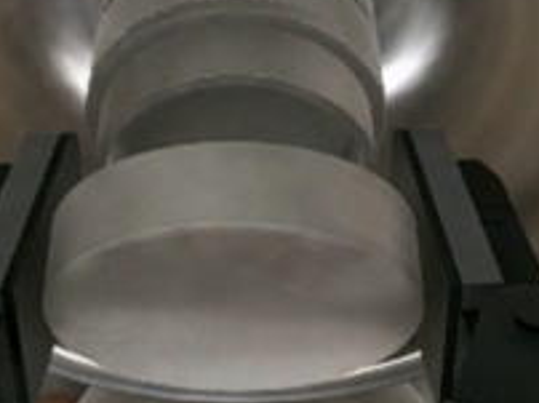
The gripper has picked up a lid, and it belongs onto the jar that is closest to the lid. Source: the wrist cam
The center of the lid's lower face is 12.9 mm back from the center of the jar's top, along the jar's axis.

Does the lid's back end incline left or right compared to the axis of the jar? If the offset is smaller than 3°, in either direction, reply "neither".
neither

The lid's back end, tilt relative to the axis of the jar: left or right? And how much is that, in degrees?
right, 0.1°

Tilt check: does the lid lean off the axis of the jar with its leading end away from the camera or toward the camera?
toward

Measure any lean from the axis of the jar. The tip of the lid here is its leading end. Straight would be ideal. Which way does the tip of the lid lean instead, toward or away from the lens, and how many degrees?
Toward the lens, 11.0°

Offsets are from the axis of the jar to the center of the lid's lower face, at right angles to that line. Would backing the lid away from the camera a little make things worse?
No

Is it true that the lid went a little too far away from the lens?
No
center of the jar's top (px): (235,179)
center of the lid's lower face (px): (234,239)
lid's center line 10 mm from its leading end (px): (233,306)
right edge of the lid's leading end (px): (414,240)
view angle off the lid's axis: 61.9°
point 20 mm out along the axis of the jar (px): (234,288)
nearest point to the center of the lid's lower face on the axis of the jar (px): (234,247)
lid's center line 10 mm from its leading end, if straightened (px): (233,298)
